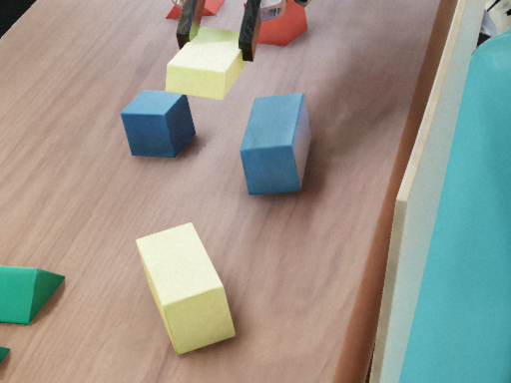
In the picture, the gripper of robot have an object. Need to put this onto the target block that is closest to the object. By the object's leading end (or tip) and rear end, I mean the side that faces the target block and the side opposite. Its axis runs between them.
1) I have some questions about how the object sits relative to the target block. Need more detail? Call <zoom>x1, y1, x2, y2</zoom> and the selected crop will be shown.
<zoom>100, 0, 380, 280</zoom>
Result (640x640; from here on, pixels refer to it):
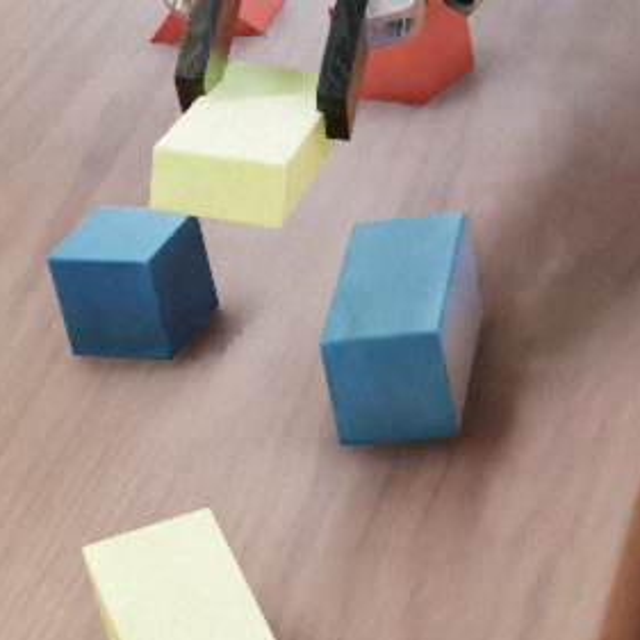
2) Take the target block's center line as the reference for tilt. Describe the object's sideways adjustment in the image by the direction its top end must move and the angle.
Left, 17°
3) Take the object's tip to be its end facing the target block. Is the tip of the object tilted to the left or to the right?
The tip is tilted to the left.
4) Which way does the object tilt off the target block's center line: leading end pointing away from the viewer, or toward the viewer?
toward
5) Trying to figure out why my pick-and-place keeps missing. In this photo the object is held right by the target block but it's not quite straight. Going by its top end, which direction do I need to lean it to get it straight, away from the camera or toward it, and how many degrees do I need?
Toward the camera, 9°
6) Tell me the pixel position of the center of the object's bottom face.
(252,169)
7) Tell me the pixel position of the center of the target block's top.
(394,273)
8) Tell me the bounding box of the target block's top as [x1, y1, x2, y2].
[315, 209, 468, 342]
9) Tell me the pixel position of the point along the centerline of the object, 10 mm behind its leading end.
(256,127)
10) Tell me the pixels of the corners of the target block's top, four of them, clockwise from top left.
(353,221), (468,209), (439,331), (315,342)
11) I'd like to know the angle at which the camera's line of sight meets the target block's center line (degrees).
63°
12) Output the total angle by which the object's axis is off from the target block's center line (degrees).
19°
